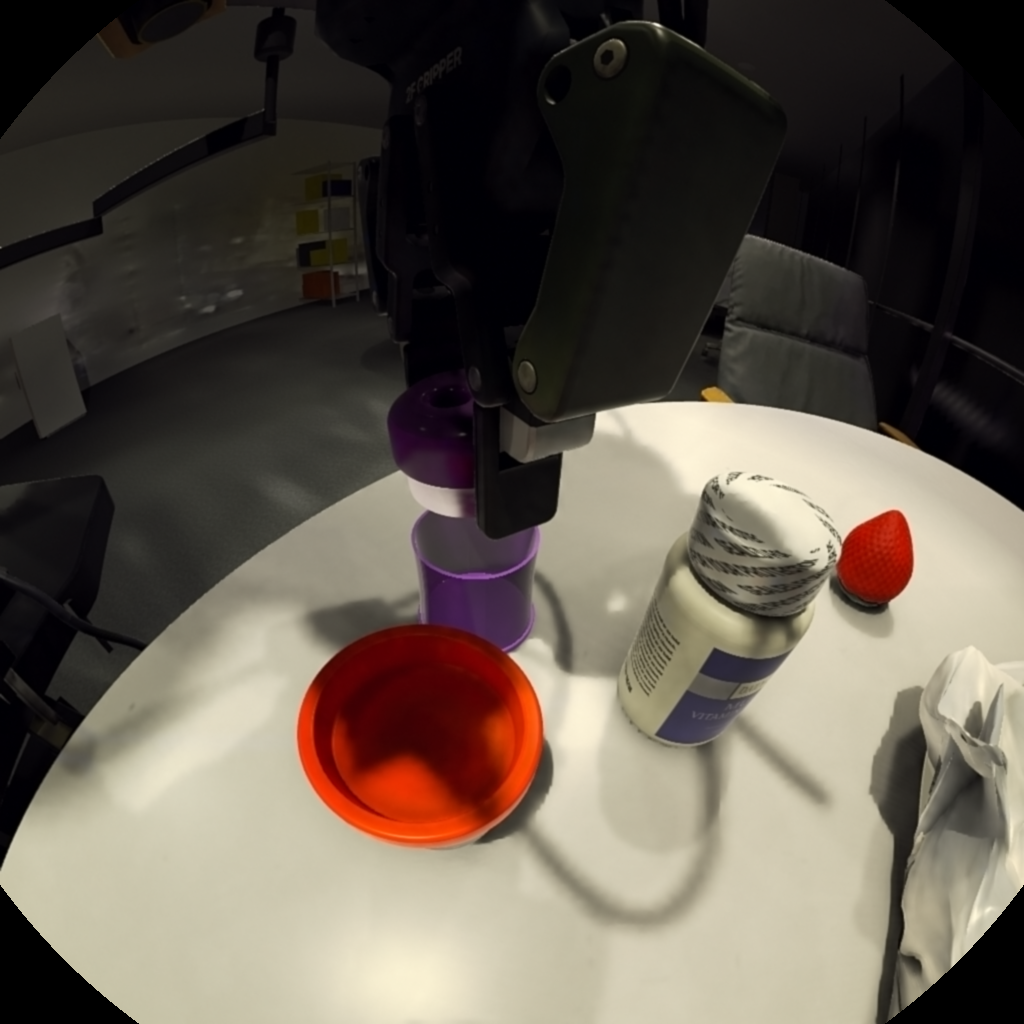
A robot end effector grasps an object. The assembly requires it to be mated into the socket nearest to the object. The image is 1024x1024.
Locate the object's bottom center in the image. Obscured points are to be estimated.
(474, 475)
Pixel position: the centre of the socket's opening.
(475, 532)
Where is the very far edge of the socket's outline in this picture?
(475, 497)
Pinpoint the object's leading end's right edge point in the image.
(539, 471)
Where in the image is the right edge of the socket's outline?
(536, 532)
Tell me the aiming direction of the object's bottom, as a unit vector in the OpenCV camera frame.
[0.02, 0.77, 0.64]
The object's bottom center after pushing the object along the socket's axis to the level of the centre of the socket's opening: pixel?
(474, 533)
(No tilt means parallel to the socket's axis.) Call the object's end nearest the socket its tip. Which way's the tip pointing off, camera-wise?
Away from the camera.
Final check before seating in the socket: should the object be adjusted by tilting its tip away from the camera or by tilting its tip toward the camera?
It should be adjusted by tilting its tip 2° toward the camera.
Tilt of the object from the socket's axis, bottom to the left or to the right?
right
